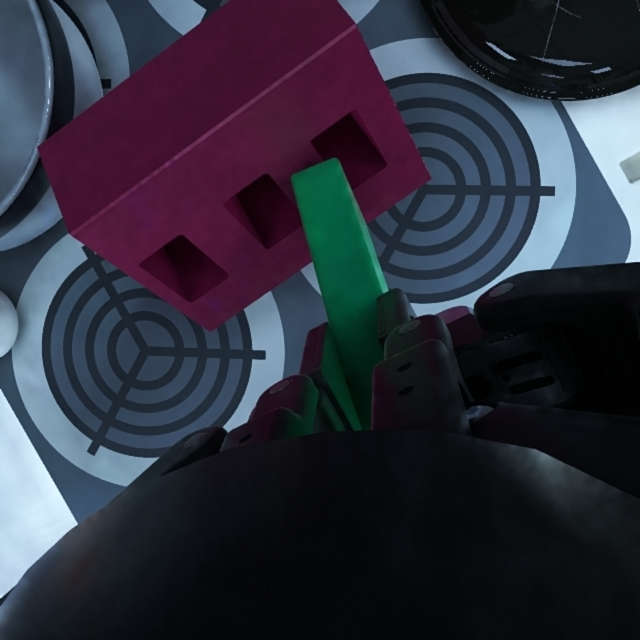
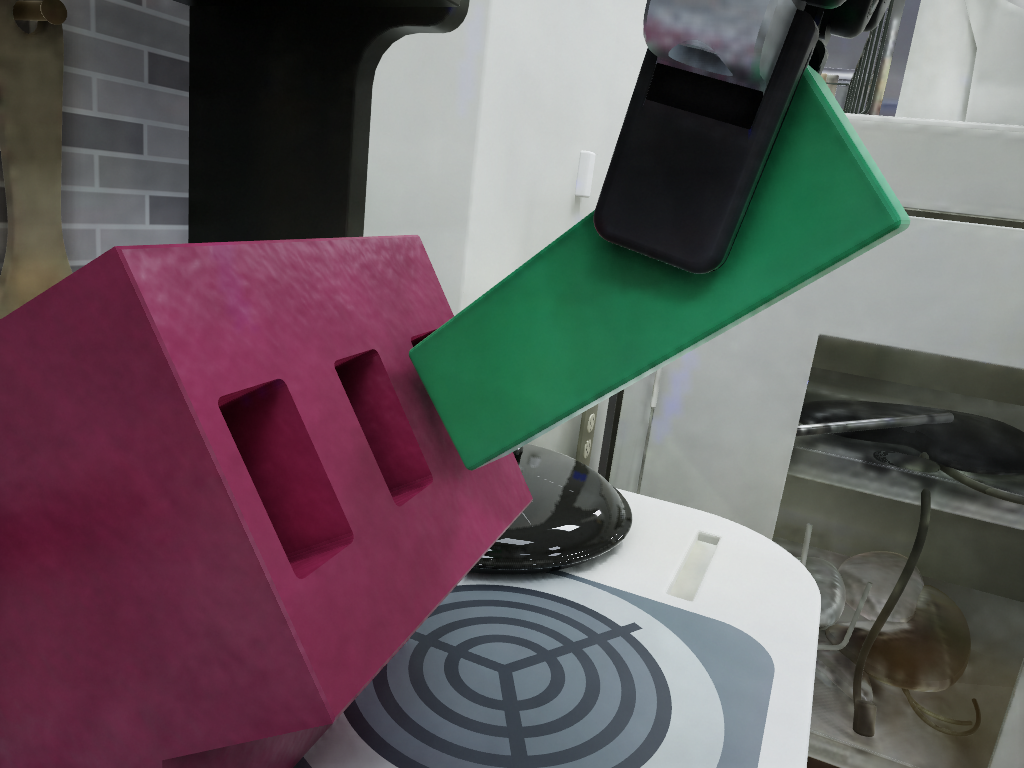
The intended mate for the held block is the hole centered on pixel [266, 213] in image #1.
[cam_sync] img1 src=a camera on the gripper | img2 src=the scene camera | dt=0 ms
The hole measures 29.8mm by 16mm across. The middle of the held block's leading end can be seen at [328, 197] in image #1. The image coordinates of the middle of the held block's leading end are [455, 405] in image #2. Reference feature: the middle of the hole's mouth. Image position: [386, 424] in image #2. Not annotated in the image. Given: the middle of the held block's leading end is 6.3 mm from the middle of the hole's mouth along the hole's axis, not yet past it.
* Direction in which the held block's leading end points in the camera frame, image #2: [-0.70, 0.45, 0.56]
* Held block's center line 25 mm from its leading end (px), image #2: [540, 350]
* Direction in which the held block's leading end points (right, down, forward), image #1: [-0.20, -0.76, 0.61]
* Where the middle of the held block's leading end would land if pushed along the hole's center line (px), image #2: [432, 415]
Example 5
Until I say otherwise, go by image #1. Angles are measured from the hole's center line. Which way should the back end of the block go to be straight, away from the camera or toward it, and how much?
Away from the camera, 9 degrees.
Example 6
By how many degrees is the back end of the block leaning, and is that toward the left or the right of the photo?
11°, toward the left.
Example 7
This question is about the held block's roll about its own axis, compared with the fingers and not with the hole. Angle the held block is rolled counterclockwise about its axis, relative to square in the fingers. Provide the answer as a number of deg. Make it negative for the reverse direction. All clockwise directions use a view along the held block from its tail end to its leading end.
-6
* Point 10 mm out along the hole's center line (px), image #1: [280, 236]
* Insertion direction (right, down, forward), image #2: [-0.86, 0.34, 0.39]
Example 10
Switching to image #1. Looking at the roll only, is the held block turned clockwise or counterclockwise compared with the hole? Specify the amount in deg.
7° clockwise
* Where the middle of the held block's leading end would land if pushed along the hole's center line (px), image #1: [319, 183]
